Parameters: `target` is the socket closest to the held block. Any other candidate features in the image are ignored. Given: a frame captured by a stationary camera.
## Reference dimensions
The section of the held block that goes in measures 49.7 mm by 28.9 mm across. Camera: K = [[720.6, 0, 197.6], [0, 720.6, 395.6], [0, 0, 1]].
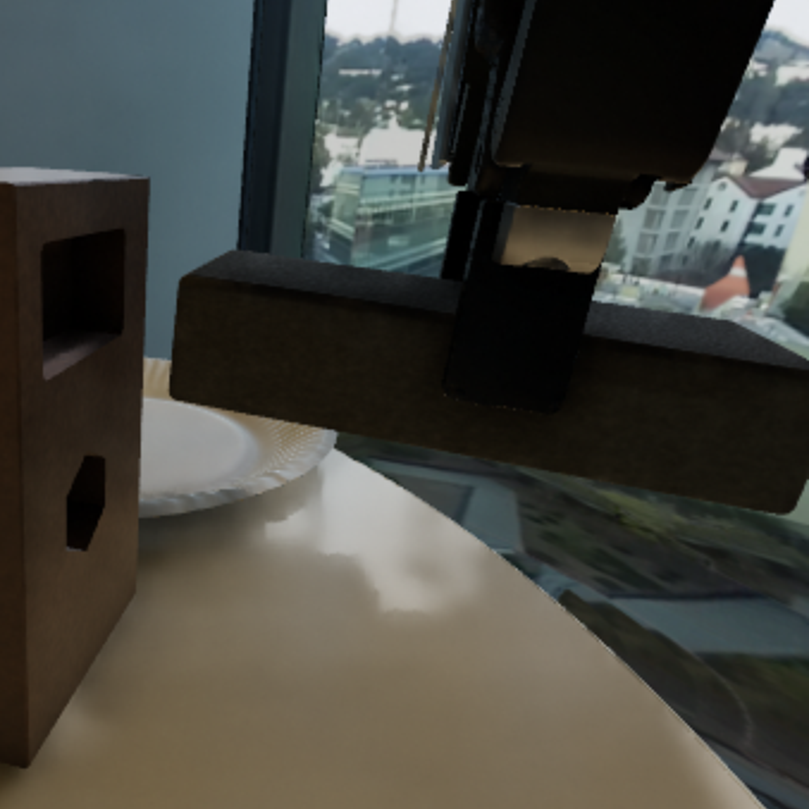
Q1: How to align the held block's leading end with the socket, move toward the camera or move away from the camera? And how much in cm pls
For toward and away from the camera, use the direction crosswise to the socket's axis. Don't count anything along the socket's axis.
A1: Toward, 0.16 cm
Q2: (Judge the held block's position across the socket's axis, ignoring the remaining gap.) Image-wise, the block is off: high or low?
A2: Low
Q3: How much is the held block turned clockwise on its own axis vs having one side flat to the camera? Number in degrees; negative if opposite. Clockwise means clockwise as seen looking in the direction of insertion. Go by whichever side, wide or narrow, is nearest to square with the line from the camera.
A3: -14.4
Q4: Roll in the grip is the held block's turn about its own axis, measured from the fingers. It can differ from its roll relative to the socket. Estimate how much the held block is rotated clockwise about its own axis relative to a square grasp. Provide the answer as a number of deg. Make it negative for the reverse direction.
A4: -0.9
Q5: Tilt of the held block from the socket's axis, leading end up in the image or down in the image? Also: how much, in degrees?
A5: Up, 2.9°
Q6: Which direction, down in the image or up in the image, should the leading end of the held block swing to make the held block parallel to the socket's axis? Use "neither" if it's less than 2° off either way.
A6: Down
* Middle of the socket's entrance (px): (88, 295)
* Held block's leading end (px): (198, 315)
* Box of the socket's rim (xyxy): [40, 224, 126, 383]
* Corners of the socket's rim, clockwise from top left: (40, 243), (126, 224), (123, 333), (42, 383)
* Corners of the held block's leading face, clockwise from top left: (176, 275), (226, 246), (214, 346), (164, 400)
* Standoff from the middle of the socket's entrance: 2.87 cm
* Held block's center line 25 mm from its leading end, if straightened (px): (299, 327)
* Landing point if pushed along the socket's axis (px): (90, 303)
